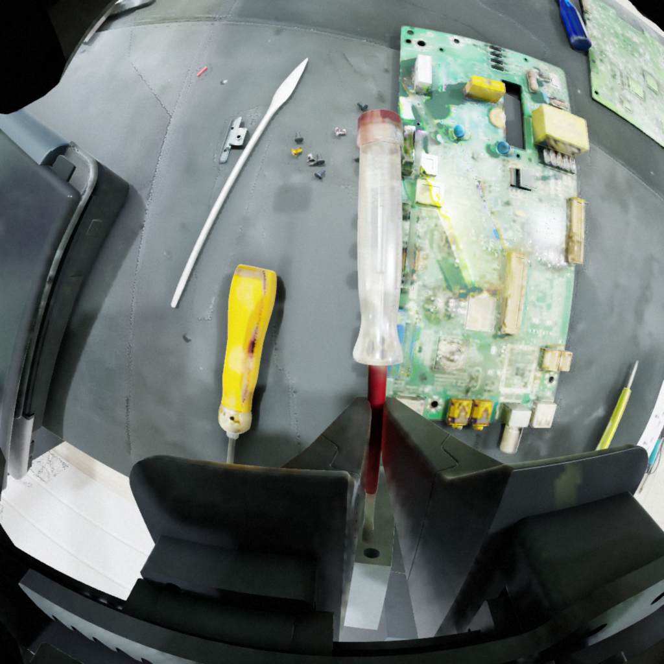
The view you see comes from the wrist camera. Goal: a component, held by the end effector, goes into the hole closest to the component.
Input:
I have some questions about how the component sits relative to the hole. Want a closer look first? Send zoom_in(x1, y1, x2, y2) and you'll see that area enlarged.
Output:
zoom_in(320, 450, 440, 570)
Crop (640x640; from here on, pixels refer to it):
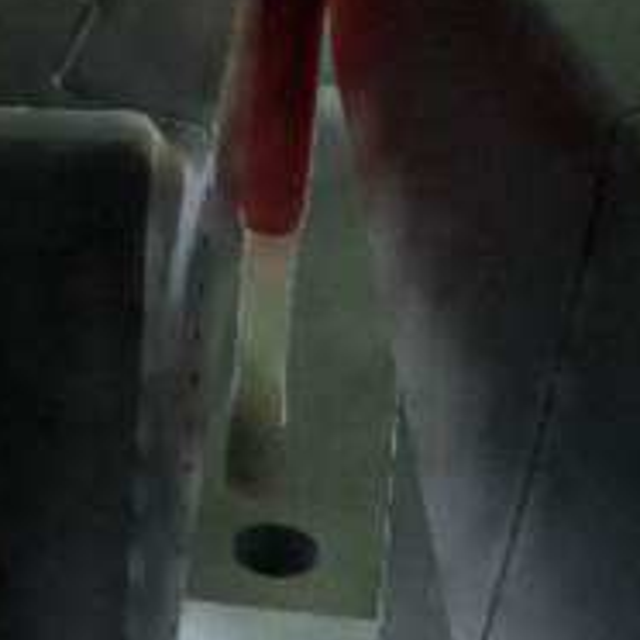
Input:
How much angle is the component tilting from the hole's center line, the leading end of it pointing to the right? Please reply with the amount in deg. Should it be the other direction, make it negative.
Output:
1.3
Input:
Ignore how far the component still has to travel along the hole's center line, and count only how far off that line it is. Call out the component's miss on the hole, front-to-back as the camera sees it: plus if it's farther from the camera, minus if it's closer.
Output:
+3.3 mm
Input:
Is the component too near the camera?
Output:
No
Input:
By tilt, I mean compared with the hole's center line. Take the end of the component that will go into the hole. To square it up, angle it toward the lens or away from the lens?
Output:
Away from the lens
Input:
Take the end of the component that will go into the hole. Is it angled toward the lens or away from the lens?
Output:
Toward the lens
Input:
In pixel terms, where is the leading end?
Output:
[248, 496]
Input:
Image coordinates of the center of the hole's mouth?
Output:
[274, 550]
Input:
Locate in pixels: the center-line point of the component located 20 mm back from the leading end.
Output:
[269, 255]
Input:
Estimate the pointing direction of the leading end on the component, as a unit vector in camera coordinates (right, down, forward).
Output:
[-0.03, 1.00, 0.05]
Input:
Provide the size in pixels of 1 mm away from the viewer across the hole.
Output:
10.0
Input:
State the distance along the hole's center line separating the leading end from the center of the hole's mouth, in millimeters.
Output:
1.8
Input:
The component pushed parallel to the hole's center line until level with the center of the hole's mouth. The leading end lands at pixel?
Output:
[246, 515]
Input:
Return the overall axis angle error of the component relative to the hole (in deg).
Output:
4.8
